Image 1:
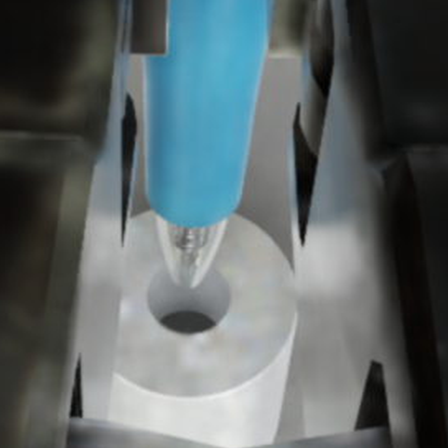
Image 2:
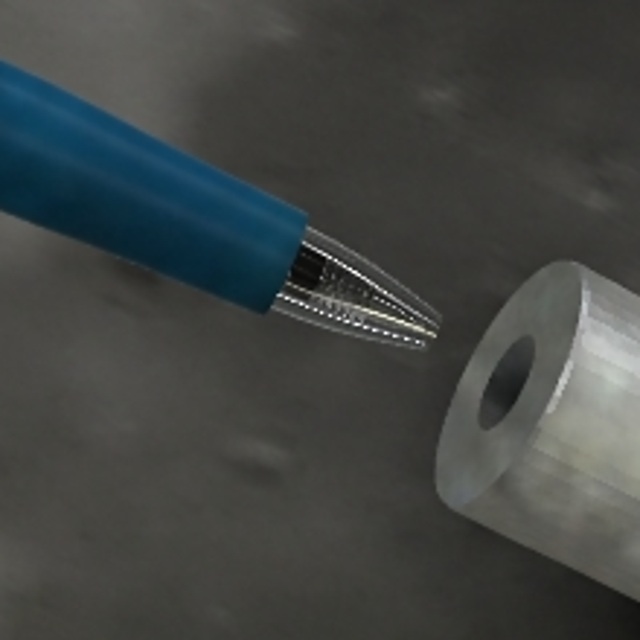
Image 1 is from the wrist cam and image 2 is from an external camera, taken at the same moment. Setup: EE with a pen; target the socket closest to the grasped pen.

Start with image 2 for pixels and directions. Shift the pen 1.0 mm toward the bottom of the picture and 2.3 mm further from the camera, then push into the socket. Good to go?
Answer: No. Tilt the pen's tail end 2.8° toward the top of the picture and 6.0° nearer to the camera, pivoting on its leading end. Then make that move, and slide it straight in.
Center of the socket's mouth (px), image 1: [188, 296]
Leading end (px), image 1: [187, 275]
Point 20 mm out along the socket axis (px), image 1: [194, 201]
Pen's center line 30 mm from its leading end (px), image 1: [201, 86]
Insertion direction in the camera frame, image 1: [-0.08, 0.65, 0.76]
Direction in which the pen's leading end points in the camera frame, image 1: [-0.09, 0.73, 0.68]
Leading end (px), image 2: [433, 332]
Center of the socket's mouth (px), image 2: [506, 382]
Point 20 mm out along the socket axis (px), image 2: [316, 284]
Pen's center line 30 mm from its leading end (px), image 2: [120, 190]
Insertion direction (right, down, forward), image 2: [0.82, 0.40, 0.40]
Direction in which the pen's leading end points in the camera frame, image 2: [0.88, 0.38, 0.30]
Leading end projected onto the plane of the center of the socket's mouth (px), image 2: [518, 377]
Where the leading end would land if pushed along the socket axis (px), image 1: [185, 315]
